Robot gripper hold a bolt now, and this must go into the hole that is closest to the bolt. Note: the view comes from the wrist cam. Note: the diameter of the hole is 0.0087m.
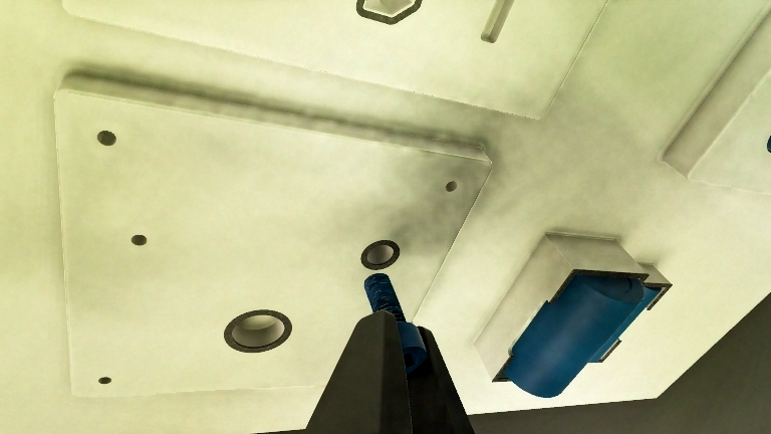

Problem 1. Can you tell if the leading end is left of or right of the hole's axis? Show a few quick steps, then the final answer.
Leading end at [376, 281], hole at [380, 255]
Gap along the axis ≈ 9.7 mm
Pushed straight in, it lands at [368, 259]
Its miss has a component of 12.6 px left
Scale that way ≈ 3.12 px/mm
Offset = 12.6 / 3.12 = 4.0 mm
Final answer: left
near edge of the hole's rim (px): [377, 246]
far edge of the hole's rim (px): [383, 264]
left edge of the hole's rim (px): [367, 260]
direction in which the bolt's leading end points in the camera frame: [-0.27, -0.62, 0.73]
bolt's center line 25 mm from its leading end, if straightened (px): [399, 348]
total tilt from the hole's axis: 1°
